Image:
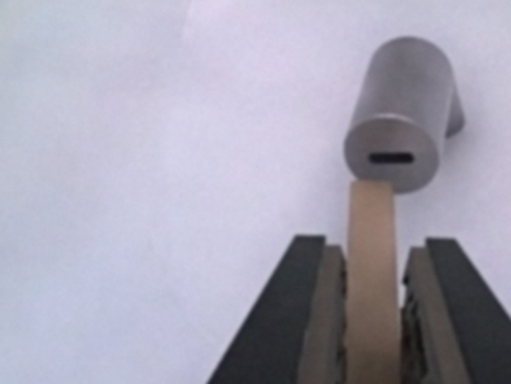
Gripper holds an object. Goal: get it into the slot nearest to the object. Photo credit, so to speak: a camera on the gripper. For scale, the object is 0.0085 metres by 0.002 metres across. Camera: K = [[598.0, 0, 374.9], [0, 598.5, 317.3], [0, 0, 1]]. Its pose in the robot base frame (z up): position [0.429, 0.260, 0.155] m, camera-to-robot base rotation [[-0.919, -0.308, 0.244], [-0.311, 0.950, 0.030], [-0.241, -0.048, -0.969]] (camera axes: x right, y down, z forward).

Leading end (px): [371, 183]
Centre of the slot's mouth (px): [390, 158]
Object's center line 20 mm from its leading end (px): [371, 248]
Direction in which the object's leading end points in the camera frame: [-0.01, -0.72, 0.70]
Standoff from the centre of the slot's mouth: 4 mm
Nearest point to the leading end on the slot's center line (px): [387, 172]
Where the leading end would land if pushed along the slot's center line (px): [375, 169]
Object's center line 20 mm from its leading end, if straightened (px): [351, 260]
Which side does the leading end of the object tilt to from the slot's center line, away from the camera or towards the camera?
Away
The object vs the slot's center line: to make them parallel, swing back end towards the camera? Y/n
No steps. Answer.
No
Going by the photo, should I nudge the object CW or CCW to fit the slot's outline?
Nudge it 12° CCW.
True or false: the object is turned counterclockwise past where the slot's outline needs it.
False
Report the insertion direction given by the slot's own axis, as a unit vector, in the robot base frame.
[0.23, -0.80, -0.55]
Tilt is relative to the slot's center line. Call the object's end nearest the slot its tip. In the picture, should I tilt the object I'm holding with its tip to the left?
No
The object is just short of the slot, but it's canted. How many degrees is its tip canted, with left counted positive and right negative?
+8°
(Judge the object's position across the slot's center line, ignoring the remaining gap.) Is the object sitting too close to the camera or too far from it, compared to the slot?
Too far
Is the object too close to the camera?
No.
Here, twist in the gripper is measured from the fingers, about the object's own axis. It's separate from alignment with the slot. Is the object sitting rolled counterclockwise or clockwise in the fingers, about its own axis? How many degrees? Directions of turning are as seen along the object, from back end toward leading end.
2° clockwise
